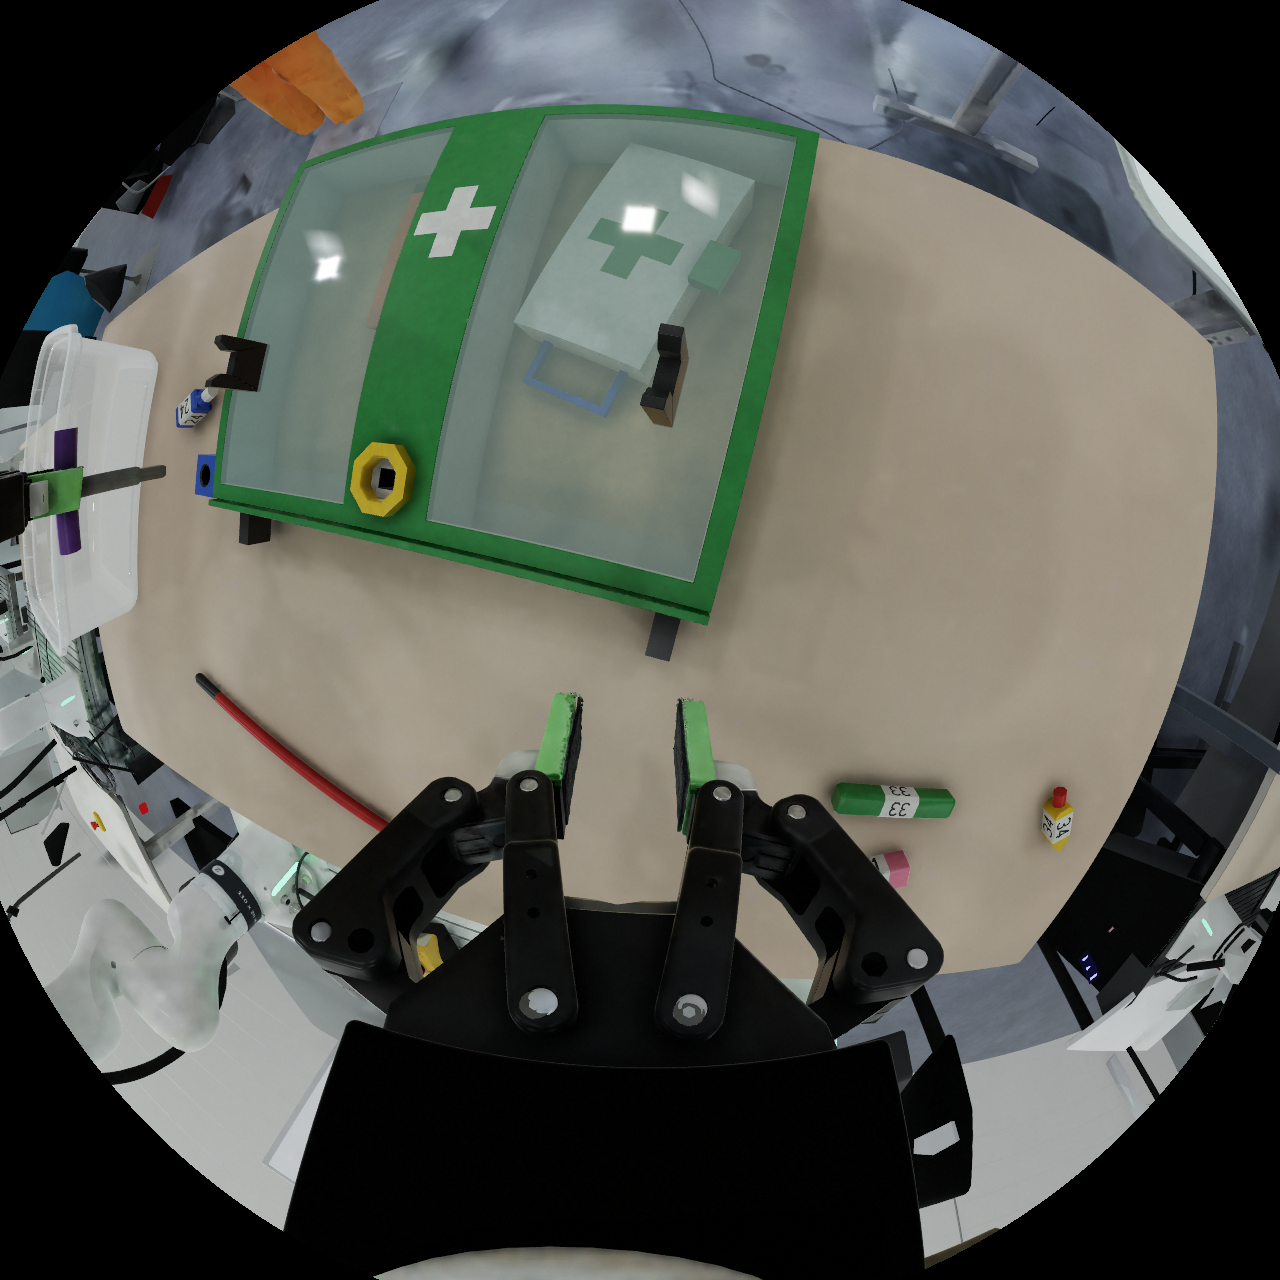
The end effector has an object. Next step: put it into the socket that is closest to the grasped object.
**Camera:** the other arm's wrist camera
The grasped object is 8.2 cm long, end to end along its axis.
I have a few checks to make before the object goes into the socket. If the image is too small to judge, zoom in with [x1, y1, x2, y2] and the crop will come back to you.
[110, 410, 240, 540]
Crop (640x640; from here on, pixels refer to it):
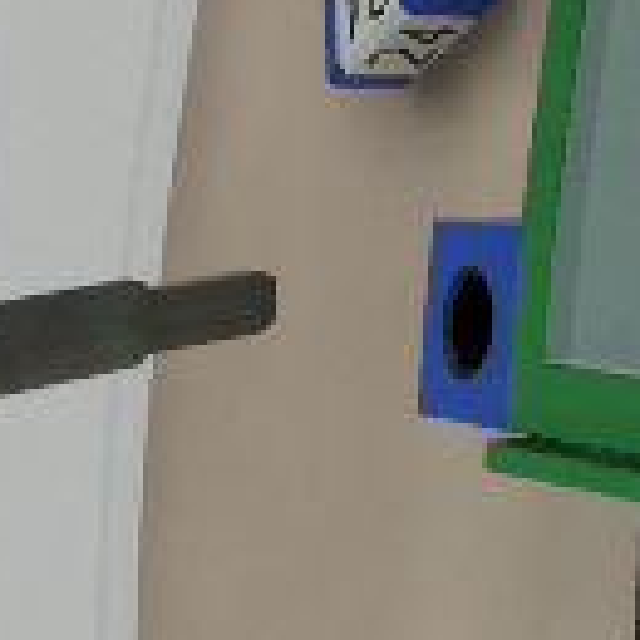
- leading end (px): (267, 297)
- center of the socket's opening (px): (466, 322)
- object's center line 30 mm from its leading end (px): (79, 332)
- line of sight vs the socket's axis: 59.6°
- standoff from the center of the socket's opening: 34.9 mm
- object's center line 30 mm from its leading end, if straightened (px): (80, 315)
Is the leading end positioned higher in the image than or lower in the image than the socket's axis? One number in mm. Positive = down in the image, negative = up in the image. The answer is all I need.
-5.3
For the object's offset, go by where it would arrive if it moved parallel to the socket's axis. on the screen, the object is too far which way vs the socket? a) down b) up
b
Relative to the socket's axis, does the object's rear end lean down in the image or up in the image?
down
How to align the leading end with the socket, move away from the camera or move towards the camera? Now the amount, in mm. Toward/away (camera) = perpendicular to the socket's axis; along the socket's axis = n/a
away, 0.2 mm
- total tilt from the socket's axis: 4.2°
